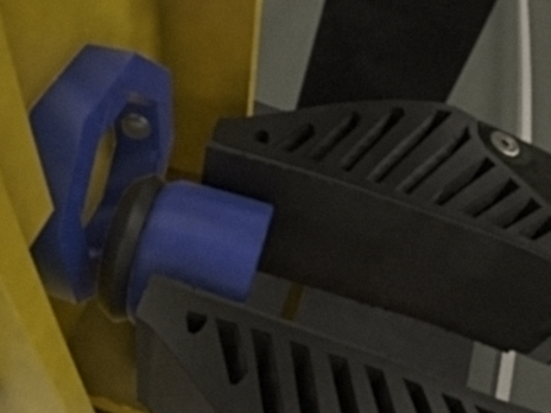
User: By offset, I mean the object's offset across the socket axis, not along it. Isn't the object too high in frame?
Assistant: No
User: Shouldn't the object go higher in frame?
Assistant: Yes
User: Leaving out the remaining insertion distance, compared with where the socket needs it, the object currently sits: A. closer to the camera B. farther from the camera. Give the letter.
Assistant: A
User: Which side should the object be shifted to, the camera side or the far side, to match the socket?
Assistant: The far side, 1.6 mm.
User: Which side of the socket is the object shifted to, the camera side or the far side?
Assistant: The camera side, 1.6 mm.
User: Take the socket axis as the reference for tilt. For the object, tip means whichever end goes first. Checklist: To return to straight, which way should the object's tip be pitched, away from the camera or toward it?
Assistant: The tip should be pitched 6.7° away from the camera.
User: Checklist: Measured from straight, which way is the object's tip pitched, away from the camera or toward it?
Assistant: The tip is pitched 6.7° toward the camera.
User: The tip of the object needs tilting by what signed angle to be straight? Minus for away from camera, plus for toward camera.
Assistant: -6.7°
